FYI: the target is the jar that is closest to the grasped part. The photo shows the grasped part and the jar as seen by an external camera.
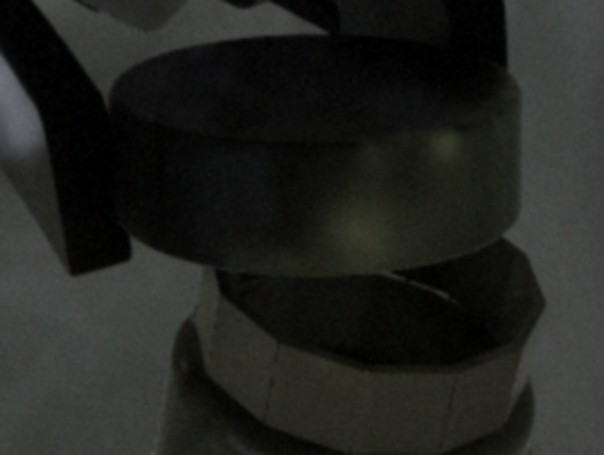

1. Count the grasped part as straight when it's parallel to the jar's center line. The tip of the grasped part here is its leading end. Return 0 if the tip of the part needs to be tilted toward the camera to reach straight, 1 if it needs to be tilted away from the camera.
1
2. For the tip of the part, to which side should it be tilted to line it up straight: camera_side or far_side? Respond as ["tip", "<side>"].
["tip", "far_side"]
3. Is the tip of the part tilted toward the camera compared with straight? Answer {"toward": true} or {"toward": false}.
{"toward": true}
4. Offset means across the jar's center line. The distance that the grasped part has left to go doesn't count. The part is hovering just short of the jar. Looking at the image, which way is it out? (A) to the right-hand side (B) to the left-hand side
B
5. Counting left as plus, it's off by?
7.7 mm
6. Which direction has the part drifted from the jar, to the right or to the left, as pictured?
It has drifted to the left.
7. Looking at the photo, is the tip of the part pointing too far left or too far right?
It's pointing too far right.
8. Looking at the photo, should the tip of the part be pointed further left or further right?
It should be pointed further left.
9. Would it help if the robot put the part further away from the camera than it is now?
Yes
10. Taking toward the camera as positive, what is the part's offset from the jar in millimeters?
1.4 mm
